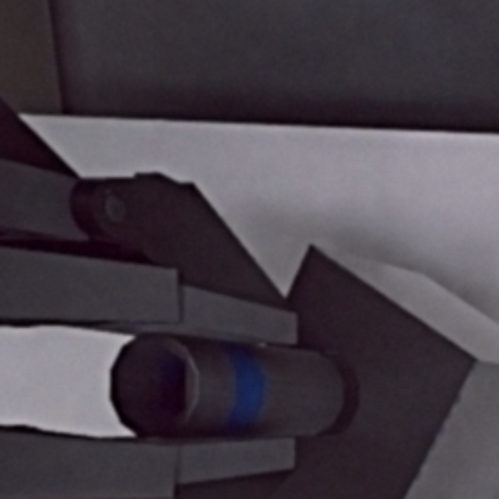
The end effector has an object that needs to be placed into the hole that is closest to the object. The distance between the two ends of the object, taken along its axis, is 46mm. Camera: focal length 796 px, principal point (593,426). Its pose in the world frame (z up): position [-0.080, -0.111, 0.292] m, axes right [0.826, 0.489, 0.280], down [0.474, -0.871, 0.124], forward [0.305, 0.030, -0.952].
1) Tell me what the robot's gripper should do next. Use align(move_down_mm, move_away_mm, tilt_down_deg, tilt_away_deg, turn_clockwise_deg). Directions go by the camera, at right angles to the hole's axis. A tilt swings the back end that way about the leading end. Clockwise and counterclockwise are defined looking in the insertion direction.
align(0.1, -2.5, 0, 9, 0)
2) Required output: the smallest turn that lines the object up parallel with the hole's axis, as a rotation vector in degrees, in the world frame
[4, -8, 1]
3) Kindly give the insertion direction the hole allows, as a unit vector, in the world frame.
[0.61, 0.23, -0.76]
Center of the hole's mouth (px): (325,394)
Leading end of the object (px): (307,393)
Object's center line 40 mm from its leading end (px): (177,386)
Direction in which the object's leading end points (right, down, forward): [0.25, -0.01, 0.97]
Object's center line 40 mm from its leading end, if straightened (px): (151,387)
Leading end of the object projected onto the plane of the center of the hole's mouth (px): (317,393)
